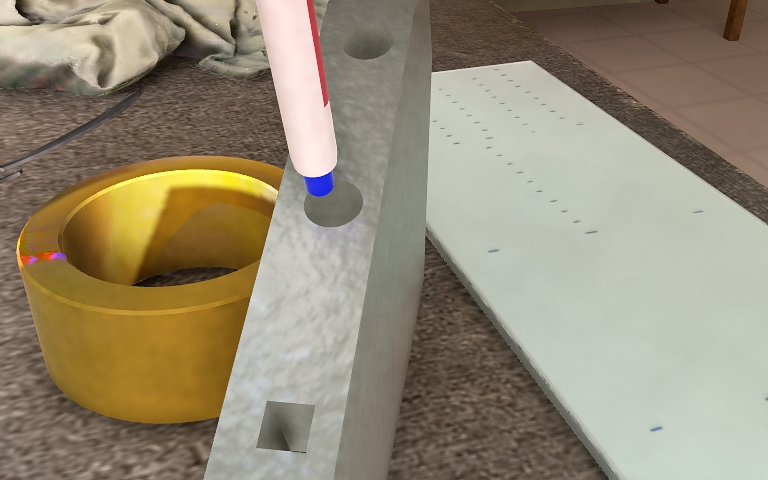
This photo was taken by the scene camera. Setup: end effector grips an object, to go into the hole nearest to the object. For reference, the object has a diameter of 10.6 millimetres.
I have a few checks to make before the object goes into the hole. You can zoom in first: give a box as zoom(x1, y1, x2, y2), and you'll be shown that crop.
zoom(220, 10, 430, 220)
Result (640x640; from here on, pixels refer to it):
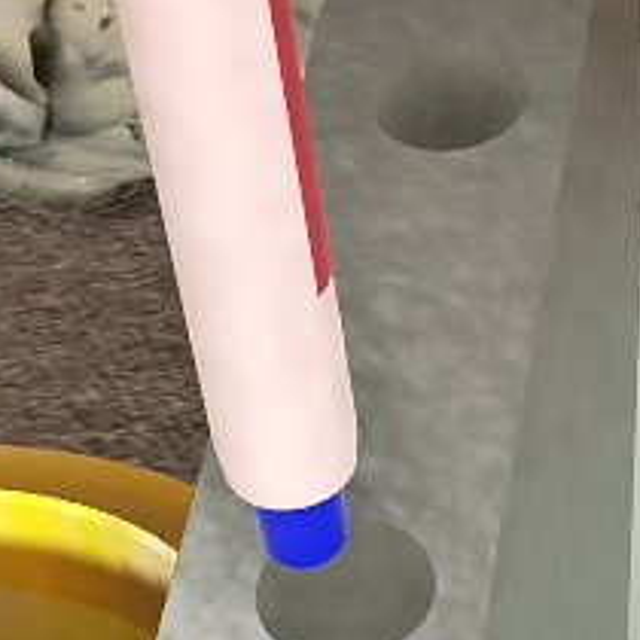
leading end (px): (306, 542)
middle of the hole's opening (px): (345, 588)
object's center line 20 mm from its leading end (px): (268, 346)
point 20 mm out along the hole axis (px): (307, 415)
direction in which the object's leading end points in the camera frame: [0.08, 0.65, 0.76]
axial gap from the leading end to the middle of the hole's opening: 2.8 mm
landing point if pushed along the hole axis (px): (311, 564)
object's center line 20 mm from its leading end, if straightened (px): (264, 364)
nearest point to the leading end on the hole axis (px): (340, 566)
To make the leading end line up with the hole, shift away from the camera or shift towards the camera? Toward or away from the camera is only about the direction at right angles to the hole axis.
towards
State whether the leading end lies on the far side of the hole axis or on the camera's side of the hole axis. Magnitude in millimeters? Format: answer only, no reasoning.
3.1 mm to the far side
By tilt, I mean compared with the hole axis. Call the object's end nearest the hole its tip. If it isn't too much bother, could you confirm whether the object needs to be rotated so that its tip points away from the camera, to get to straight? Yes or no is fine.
Yes
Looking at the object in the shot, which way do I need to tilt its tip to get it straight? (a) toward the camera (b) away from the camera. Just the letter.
b
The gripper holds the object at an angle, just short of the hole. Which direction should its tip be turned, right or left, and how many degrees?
Right, 1.7 degrees
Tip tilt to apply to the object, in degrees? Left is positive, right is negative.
-1.7°
